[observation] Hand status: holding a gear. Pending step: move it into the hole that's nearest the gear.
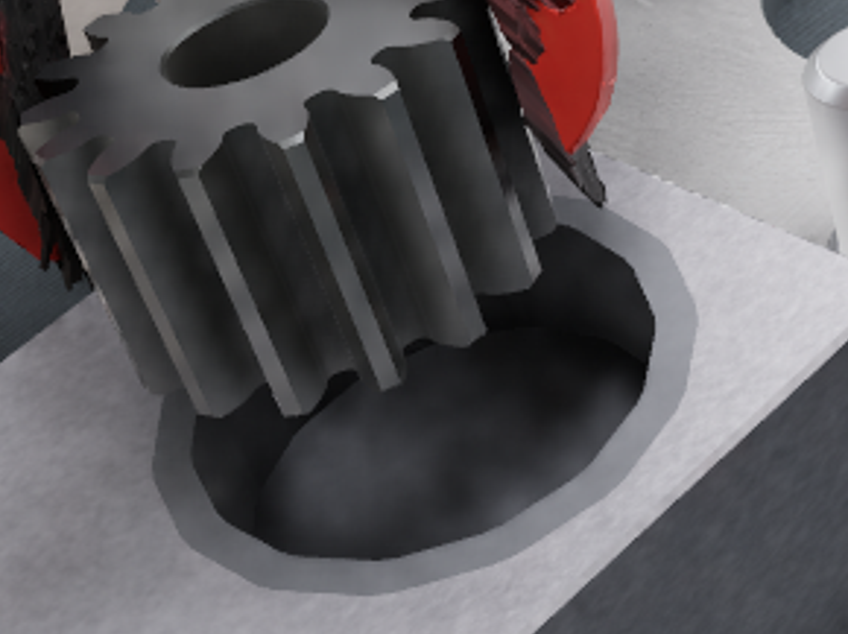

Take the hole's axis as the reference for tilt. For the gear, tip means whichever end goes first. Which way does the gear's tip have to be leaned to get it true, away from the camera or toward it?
Away
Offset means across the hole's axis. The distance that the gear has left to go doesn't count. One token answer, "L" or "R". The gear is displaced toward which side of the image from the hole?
L
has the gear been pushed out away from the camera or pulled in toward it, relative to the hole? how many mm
pushed out away from the camera, 10 mm
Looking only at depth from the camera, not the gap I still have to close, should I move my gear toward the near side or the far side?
Toward the near side.
